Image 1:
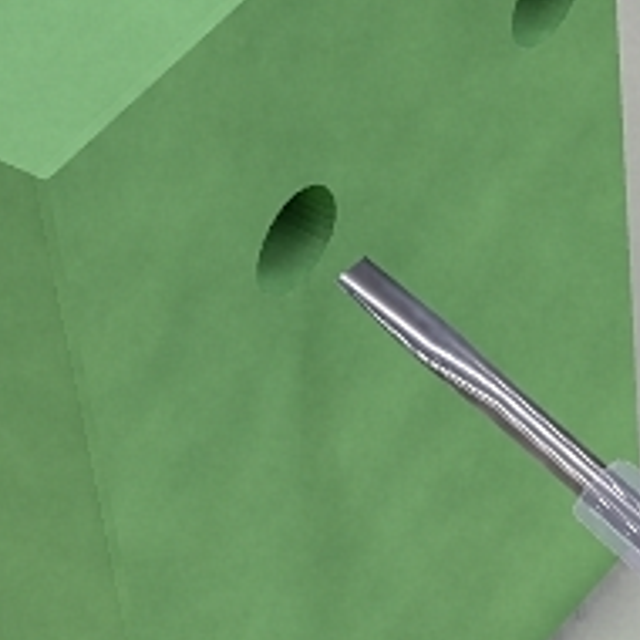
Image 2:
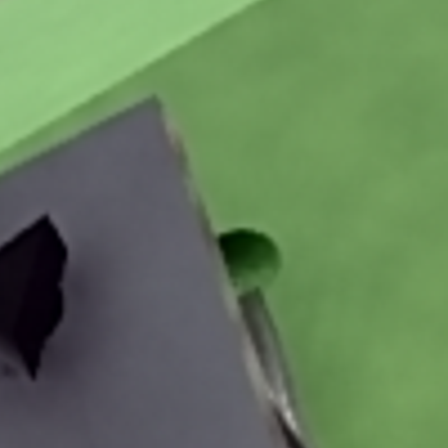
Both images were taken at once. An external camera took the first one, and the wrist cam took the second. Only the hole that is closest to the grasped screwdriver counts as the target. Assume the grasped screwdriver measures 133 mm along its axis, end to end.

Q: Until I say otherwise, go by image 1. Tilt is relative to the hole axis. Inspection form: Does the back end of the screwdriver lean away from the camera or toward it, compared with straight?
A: The back end leans 14.8° away from the camera.

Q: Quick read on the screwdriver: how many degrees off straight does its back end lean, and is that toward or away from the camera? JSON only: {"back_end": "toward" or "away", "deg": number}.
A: {"back_end": "away", "deg": 14.8}

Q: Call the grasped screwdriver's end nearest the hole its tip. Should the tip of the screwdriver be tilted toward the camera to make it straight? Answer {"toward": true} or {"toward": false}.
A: {"toward": false}

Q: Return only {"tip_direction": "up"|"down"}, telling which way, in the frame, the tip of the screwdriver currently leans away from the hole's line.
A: {"tip_direction": "up"}
